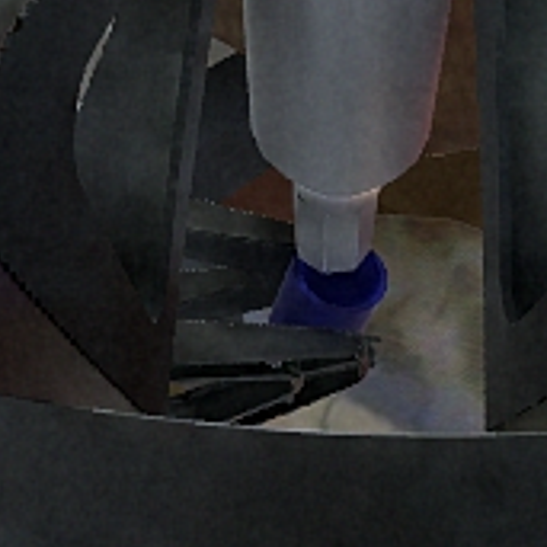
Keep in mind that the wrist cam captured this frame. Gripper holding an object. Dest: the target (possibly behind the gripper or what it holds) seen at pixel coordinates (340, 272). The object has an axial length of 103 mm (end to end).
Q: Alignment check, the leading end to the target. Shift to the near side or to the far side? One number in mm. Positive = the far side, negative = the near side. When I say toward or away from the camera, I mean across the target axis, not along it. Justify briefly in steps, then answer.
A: Leading end at [332, 240], target at [340, 272]
Gap along the axis ≈ 5.8 mm
Pushed straight in, it lands at [324, 259]
Its miss has a component of 4.3 px to the far side
Scale that way ≈ 4.25 px/mm
Offset = 4.3 / 4.25 = 1.0 mm
=> -1.0
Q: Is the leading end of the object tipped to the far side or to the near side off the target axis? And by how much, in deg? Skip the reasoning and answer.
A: far side, 10 degrees
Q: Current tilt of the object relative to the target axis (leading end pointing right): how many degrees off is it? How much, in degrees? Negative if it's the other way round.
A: 12
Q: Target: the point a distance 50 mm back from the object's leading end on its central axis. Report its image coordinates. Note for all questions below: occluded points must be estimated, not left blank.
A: [341, 32]
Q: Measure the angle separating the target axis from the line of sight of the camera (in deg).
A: 39 degrees
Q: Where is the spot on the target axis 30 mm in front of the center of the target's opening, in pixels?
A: [394, 163]
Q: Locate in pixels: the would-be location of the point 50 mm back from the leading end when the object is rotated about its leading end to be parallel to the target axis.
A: [431, 21]
